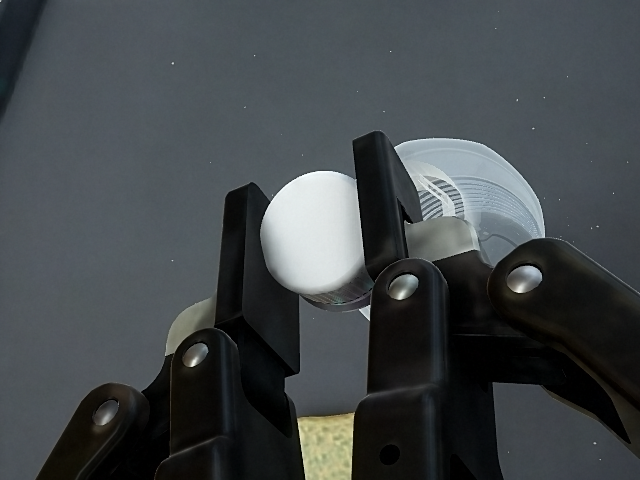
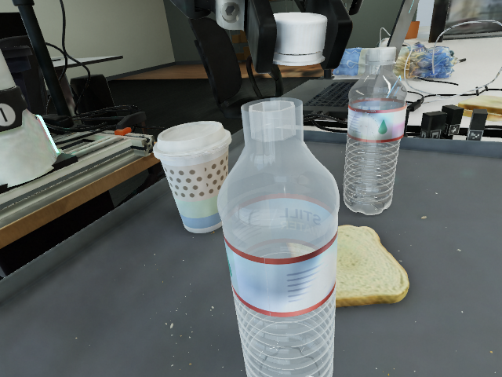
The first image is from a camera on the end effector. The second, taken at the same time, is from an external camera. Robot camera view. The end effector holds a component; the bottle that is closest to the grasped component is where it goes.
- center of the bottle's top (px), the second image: (271, 105)
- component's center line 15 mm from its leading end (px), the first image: (317, 232)
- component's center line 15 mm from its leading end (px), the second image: (295, 20)
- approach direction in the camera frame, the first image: [0.30, 0.12, 0.95]

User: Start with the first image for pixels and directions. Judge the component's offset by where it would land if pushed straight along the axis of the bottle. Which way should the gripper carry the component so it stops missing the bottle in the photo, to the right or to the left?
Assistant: It should carry it to the right.

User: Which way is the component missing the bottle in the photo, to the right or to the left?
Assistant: It's missing it to the left.
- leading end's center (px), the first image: (344, 249)

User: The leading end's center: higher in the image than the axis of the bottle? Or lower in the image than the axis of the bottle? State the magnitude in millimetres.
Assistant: lower, 9 mm
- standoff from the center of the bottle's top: 18 mm
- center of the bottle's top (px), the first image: (406, 217)
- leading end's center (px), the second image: (293, 58)

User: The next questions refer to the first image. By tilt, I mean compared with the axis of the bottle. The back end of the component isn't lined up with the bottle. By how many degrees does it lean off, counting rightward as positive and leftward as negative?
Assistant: -6°
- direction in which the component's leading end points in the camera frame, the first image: [0.39, 0.25, 0.89]
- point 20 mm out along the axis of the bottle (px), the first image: (388, 202)
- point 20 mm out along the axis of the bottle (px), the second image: (268, 57)

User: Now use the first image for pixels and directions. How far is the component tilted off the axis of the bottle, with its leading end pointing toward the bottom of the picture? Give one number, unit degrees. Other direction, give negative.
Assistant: 7

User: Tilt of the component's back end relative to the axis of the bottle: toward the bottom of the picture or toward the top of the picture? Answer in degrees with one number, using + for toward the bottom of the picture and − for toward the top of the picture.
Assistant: -7
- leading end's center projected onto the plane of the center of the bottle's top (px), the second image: (294, 99)
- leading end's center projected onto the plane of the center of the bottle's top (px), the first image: (364, 258)

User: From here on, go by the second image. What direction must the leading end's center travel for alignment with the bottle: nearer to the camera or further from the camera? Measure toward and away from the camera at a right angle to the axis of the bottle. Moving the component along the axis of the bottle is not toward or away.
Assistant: nearer
